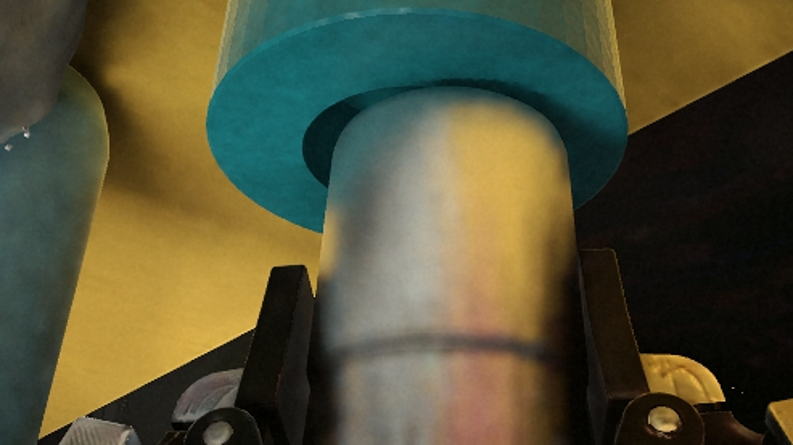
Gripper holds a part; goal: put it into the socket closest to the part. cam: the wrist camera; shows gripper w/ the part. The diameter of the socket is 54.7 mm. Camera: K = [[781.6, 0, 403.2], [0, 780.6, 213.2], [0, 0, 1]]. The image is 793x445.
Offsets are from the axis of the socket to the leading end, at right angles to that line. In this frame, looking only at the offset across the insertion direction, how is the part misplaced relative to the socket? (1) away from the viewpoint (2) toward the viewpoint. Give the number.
2

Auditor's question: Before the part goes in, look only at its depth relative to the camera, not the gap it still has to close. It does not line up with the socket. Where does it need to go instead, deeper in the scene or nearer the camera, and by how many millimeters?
Deeper in the scene, 7.2 mm

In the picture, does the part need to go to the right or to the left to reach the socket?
It needs to go to the left.

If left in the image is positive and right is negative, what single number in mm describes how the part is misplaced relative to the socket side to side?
-7.9 mm
